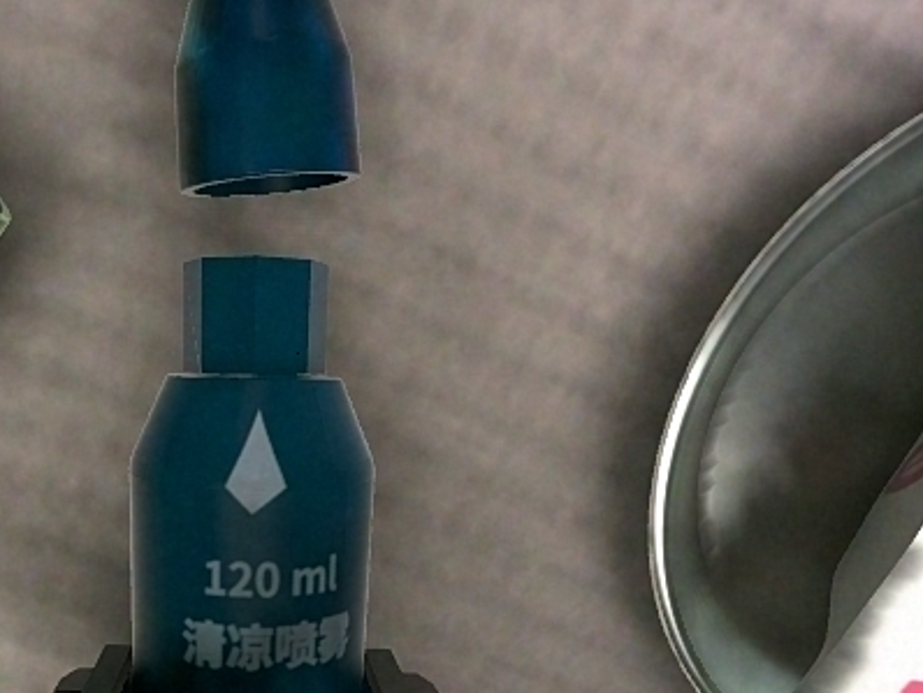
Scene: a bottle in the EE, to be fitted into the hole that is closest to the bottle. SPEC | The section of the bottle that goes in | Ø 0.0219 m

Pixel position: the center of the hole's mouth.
(270, 185)
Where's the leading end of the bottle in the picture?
(256, 264)
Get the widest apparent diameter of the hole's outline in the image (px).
154 px
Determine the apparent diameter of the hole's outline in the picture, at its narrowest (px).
17 px
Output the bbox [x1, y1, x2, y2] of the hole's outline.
[194, 173, 348, 195]
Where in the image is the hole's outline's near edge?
(270, 176)
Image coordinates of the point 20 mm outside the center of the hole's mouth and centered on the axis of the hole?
(278, 314)
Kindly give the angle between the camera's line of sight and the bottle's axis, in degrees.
84°
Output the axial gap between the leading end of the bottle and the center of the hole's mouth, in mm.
11.7 mm
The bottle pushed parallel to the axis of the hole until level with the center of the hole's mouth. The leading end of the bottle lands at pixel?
(250, 185)
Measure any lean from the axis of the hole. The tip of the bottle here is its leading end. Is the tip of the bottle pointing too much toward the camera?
No
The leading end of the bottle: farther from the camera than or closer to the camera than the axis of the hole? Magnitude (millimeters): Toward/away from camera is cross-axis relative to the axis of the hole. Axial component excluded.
Can't tell exactly from this view: somewhere between 10.0 mm closer and 4.0 mm farther. I'd look again from closer, or from another side.
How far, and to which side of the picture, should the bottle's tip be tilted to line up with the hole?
6° to the left
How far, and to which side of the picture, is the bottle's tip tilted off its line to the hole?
6° to the right
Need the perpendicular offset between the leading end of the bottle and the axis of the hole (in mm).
3.7 mm
